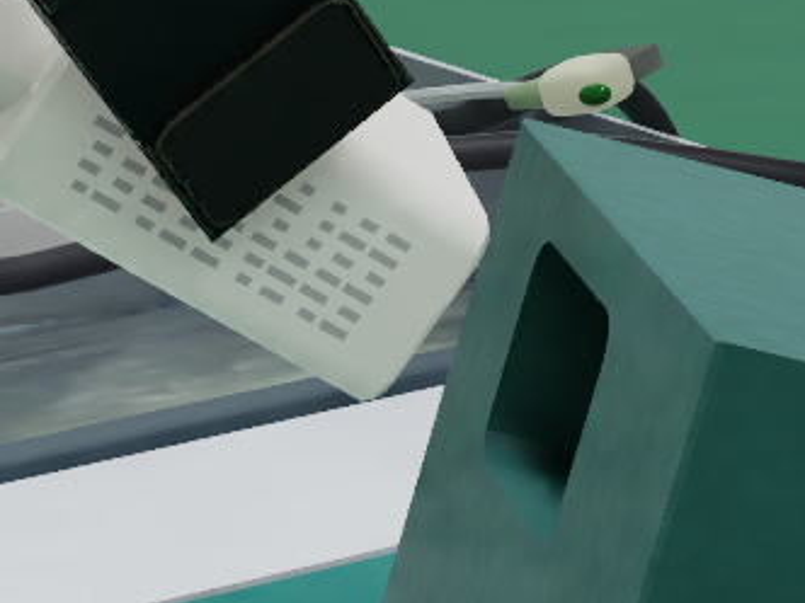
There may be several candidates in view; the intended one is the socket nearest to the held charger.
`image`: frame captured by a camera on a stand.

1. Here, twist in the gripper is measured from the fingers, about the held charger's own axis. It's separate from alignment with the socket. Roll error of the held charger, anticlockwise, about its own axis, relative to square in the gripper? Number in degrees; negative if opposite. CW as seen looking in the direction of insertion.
-8
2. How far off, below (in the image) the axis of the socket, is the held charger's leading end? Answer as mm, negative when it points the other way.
-10.6
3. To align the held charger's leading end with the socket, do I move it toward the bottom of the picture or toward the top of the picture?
down
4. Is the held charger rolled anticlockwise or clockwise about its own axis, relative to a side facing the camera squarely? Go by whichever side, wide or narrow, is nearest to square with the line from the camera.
clockwise
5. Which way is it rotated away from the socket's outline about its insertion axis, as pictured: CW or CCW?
CW
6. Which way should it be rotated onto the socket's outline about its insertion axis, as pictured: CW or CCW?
CCW
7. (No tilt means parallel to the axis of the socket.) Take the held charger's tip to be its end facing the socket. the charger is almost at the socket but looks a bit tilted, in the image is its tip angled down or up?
its tip is angled down.
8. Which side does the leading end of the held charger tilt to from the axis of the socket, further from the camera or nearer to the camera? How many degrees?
further, 10 deg
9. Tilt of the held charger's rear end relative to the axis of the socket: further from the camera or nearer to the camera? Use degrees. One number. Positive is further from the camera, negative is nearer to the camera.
-10
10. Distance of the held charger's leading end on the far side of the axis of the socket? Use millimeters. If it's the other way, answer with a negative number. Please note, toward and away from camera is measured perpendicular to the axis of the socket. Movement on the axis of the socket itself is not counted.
-2.7
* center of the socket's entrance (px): (544, 389)
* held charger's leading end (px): (403, 258)
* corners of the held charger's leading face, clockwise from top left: (432, 104), (504, 236), (373, 419), (309, 278)
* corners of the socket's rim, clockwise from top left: (543, 232), (615, 320), (545, 554), (478, 453)
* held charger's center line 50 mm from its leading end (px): (27, 40)
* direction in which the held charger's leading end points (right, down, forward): [0.78, 0.46, 0.44]
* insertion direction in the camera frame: [0.93, 0.22, 0.29]
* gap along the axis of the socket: 19.9 mm
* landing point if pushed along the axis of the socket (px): (572, 299)
